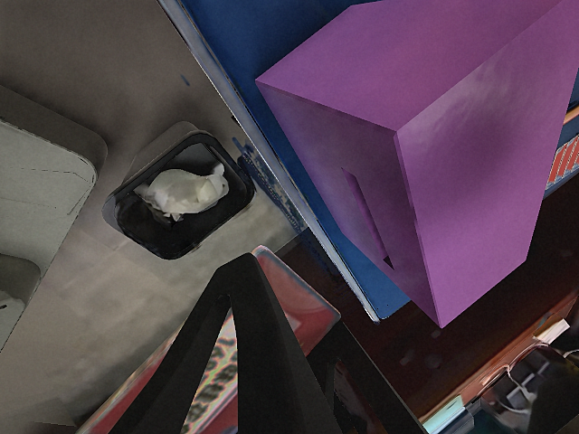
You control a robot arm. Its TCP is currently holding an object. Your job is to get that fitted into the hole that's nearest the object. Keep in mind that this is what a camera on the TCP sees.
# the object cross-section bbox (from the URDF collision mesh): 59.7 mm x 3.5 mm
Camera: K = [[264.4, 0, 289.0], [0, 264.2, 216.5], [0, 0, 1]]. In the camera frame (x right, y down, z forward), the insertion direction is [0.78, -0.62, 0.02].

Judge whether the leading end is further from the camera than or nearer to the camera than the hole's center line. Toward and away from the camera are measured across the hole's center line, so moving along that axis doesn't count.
nearer

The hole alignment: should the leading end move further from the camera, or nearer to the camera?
further

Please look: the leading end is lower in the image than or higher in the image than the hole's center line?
lower

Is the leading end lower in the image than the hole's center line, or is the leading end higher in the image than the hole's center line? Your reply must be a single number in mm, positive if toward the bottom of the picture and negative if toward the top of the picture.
1.9

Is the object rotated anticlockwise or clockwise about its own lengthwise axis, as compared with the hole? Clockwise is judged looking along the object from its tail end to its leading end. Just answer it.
anticlockwise

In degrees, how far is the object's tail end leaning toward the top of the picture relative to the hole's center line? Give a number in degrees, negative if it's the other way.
-8

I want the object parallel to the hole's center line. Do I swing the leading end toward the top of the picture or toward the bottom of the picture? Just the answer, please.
down

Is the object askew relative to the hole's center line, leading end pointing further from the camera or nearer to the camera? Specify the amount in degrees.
further, 2°
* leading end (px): (308,284)
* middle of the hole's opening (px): (372,227)
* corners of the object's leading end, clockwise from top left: (262,243), (337,310), (342,315), (266,247)
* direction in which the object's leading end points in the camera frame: [0.70, -0.71, 0.08]
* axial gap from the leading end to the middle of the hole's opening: 34.6 mm
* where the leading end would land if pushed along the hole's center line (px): (376,230)
